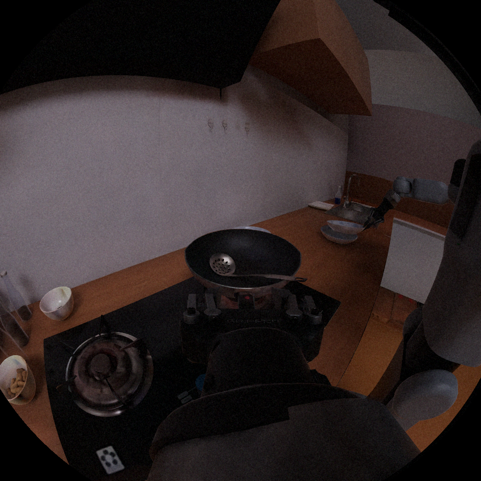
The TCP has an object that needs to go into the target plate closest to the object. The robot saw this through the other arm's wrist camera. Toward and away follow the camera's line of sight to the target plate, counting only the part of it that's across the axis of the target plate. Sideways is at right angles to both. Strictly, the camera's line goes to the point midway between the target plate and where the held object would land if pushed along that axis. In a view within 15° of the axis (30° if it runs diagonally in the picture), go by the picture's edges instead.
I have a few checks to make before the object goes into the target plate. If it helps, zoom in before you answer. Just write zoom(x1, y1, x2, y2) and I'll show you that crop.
zoom(290, 180, 390, 280)
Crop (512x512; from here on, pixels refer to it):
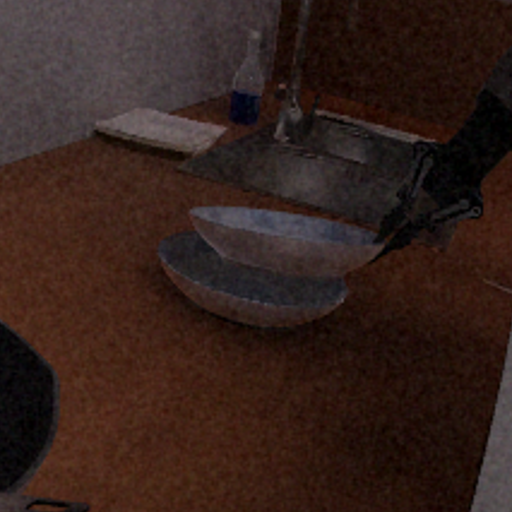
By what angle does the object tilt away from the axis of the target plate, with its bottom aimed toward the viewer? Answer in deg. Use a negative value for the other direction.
9
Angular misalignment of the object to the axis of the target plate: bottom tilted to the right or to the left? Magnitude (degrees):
Right, 5 deg
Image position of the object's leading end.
(282, 265)
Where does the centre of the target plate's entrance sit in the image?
(253, 265)
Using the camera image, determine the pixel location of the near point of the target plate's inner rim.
(244, 298)
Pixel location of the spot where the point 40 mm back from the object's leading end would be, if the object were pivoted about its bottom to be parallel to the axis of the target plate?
(290, 227)
